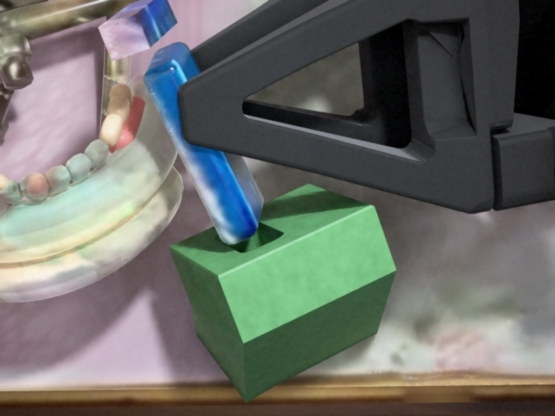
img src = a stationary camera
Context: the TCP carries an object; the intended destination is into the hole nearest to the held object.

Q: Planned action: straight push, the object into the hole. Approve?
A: No. Turn the object 27° counterclockwise, as seen from its back end. Then push it straight in.
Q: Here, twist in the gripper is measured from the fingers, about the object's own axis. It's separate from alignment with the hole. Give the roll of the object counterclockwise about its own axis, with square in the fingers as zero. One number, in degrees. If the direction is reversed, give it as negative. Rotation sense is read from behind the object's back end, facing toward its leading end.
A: -19
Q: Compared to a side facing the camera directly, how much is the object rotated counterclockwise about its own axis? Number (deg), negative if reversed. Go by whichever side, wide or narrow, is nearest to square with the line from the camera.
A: -13
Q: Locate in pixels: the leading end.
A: (245, 228)
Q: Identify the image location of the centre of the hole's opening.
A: (248, 235)
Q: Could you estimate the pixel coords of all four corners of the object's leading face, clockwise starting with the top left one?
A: (234, 218), (265, 207), (257, 238), (224, 249)
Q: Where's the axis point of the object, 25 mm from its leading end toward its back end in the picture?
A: (210, 143)
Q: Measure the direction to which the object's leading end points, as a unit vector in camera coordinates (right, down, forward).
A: [0.35, 0.89, 0.28]
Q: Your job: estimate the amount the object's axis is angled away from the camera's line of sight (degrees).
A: 74
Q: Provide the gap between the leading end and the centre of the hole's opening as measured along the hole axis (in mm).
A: 2.2
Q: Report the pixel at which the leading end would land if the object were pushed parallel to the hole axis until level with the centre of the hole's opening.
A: (248, 235)
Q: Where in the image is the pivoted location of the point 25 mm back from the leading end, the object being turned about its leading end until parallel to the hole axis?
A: (213, 142)
